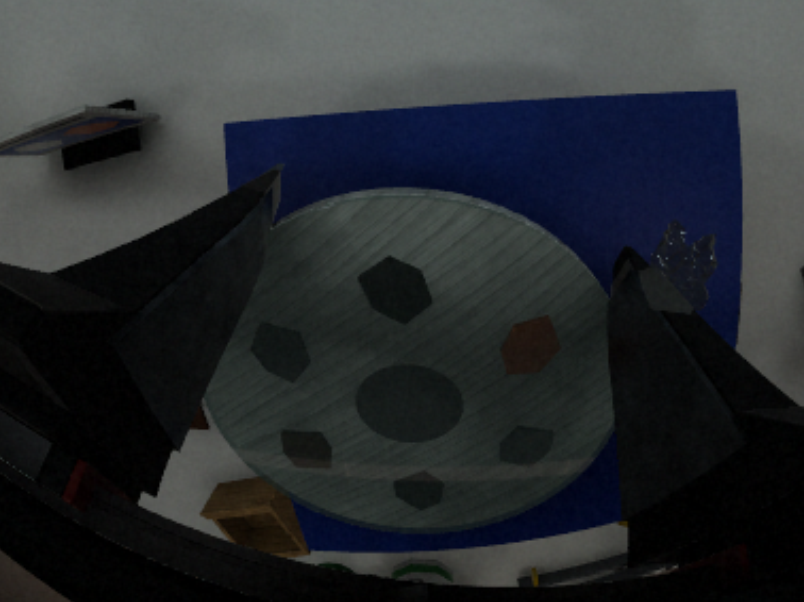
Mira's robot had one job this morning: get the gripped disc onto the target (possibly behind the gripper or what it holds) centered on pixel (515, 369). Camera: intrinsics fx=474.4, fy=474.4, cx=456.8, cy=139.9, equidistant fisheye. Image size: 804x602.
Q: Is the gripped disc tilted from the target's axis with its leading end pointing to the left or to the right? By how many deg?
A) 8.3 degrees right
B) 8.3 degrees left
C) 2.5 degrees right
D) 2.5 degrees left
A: C
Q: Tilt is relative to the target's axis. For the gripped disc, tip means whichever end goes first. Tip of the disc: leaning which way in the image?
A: Right
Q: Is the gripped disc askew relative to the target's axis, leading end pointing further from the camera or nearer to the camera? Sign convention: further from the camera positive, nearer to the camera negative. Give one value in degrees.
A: -8.9
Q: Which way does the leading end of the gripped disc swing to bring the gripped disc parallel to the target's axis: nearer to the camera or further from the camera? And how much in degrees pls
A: further, 8.9 degrees
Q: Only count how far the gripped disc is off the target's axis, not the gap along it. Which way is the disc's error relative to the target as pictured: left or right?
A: Left
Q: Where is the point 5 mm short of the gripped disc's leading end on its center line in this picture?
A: (409, 403)
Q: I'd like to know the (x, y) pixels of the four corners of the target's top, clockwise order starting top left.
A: (222, 121), (737, 88), (712, 493), (307, 551)
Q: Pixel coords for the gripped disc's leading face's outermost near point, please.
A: (364, 189)
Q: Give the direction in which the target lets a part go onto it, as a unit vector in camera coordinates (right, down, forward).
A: [-0.06, 0.01, 1.00]
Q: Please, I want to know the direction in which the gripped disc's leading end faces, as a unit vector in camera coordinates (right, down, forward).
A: [-0.04, -0.15, 0.99]
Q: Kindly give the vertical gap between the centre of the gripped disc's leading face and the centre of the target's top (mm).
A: 12.4 mm
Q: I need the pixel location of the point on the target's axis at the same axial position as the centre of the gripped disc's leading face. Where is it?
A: (523, 387)
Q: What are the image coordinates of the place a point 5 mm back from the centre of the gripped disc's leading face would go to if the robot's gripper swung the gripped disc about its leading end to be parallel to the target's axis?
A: (409, 401)
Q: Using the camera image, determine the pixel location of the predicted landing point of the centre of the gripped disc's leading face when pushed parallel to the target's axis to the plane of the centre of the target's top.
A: (411, 373)
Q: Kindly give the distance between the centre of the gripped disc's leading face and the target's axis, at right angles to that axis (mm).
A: 32.9 mm
